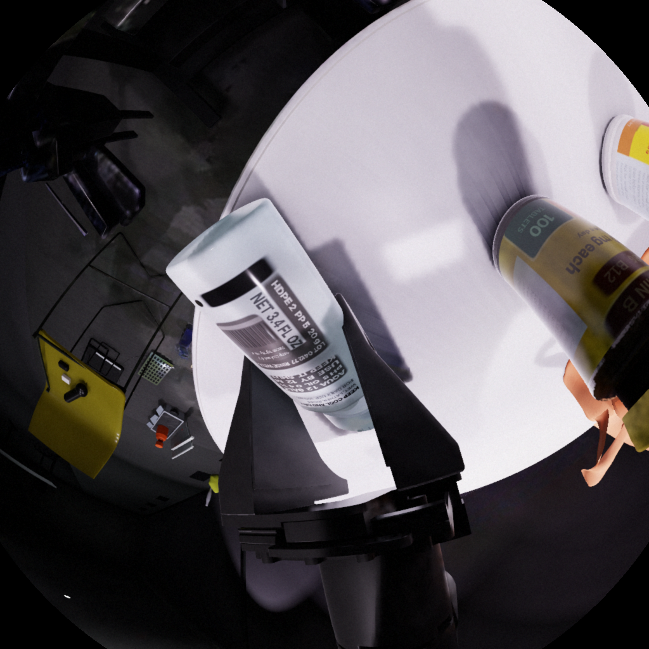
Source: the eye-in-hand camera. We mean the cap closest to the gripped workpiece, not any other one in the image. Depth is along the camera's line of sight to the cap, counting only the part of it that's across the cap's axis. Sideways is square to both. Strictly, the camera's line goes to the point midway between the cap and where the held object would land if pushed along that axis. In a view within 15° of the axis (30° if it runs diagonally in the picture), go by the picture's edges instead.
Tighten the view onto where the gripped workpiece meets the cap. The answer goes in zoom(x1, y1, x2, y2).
zoom(290, 330, 430, 470)
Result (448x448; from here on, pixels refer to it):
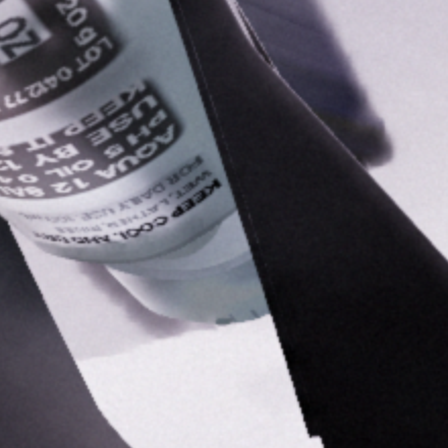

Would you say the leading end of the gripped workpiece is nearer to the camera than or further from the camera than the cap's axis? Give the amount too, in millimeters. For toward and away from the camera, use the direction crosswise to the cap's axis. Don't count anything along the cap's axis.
Nearer, 2.0 mm

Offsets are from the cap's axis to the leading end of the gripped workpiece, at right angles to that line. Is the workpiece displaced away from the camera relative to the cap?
No

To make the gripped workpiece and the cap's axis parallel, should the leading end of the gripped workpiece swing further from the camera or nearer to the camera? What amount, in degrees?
Nearer, 1°

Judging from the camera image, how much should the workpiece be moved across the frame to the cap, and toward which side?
4.8 mm toward the right

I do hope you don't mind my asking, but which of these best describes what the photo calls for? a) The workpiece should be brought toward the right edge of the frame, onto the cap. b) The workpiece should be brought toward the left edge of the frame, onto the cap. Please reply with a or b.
a

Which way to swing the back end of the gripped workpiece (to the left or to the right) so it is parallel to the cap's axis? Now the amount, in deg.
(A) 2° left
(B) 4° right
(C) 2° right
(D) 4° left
C

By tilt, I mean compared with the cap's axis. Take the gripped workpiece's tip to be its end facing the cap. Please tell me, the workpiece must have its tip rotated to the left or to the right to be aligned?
To the left.
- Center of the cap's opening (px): [204, 202]
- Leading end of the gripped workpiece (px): [178, 212]
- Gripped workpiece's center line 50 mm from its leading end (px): [30, 40]
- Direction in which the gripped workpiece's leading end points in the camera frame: [0.45, 0.64, 0.62]
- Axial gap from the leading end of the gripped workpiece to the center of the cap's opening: 4.9 mm
